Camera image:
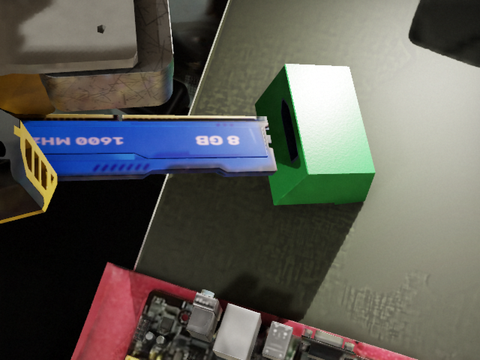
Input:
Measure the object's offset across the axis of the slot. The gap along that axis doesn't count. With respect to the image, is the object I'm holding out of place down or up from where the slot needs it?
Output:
down

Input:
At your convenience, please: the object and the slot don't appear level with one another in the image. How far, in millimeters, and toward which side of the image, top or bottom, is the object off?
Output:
Toward the bottom, 8.6 mm

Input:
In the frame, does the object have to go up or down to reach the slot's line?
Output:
It has to go up in the frame.

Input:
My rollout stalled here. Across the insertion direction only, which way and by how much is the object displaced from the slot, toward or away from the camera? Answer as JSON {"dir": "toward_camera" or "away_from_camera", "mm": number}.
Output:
{"dir": "toward_camera", "mm": 24.7}

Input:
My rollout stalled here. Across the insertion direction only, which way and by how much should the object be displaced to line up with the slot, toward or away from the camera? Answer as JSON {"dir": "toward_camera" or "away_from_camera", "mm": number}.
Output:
{"dir": "away_from_camera", "mm": 24.7}
